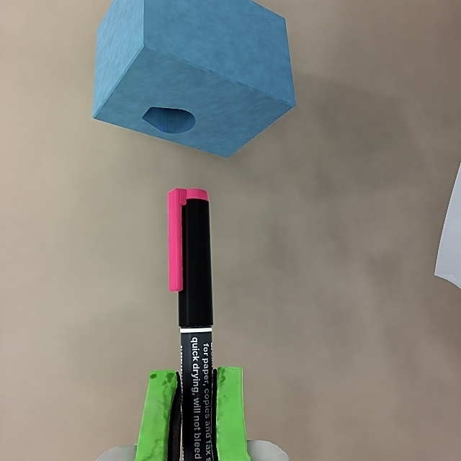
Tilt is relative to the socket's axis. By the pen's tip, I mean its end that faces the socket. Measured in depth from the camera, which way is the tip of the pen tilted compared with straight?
Toward the camera

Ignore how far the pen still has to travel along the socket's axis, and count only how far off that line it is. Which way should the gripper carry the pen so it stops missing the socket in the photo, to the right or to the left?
It should carry it to the left.

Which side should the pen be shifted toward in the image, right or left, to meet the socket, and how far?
Left, 6.0 mm
